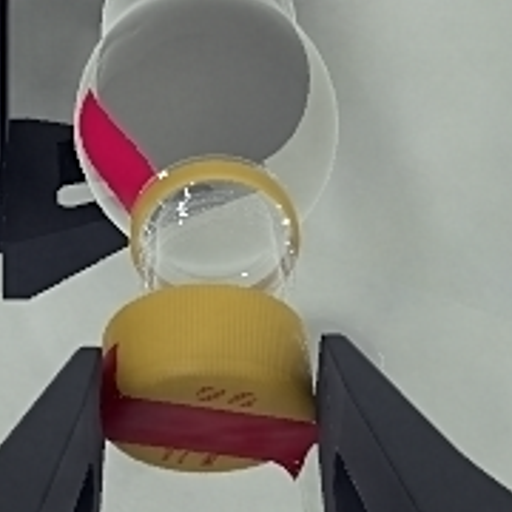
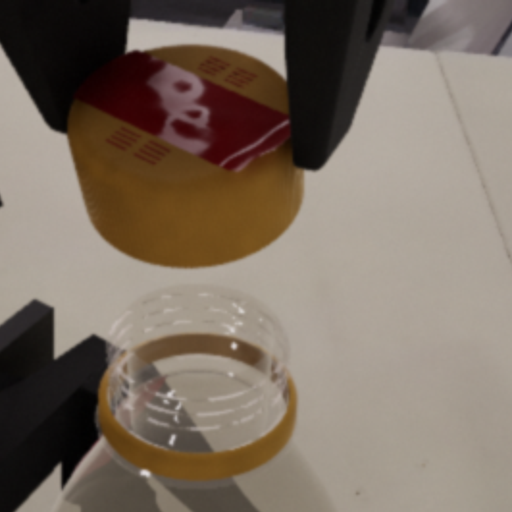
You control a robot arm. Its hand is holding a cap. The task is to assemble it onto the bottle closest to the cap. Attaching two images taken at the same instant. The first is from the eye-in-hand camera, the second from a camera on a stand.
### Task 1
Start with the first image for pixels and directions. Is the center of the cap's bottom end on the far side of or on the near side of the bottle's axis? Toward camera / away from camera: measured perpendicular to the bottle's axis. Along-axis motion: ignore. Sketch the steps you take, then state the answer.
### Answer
The first image: leading end at (205, 345), bottle at (218, 286)
The second image: leading end at (195, 187), bottle at (200, 329)
Let g be the gap along the axis, d the offset away from the first image's camera, and s the offset to the right in the first image
s ≈ -2.6 mm
In the first image it looks 8.3 mm out along the axis: 0.61 g + 0.79 d + 0.01 s = 8.3
In the second image it looks 19.2 mm out along the axis: 0.8 g - 0.56 d - 0.21 s = 19.2
Solving: g = 19.9 mm, d = -4.8 mm
Answer: Near side
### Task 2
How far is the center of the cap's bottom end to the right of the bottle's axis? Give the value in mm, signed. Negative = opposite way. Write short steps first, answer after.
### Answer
Leading end at (205, 345), bottle at (218, 286)
Gap along the axis ≈ 19.8 mm
Pushed straight on, it lands at (202, 263)
Its miss has a component of 15.4 px left
Scale that way ≈ 5.98 px/mm
Offset = 15.4 / 5.98 = 2.6 mm
Answer: -2.6
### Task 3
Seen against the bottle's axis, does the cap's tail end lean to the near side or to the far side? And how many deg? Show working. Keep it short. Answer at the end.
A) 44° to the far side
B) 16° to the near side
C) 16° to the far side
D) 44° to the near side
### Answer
Leading end at (205, 345)
10 mm back along its center line: (206, 409)
If it were straight, that would be at (206, 396)
The difference has a component of 14.8 px to the far side
At about 5.47 px/mm, that's 14.8 / 5.47 = 2.7 mm
Its tail end leans asin(2.7 / 10) = 16° that way, so its leading end points to the near side
Answer: C
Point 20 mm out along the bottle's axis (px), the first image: (224, 370)
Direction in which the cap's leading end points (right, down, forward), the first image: [0.00, -0.69, 0.72]
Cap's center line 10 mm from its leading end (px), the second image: (186, 126)
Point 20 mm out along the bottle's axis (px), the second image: (201, 206)
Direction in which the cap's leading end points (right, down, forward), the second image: [-0.02, 0.57, 0.82]
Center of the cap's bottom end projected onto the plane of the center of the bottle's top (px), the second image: (196, 307)
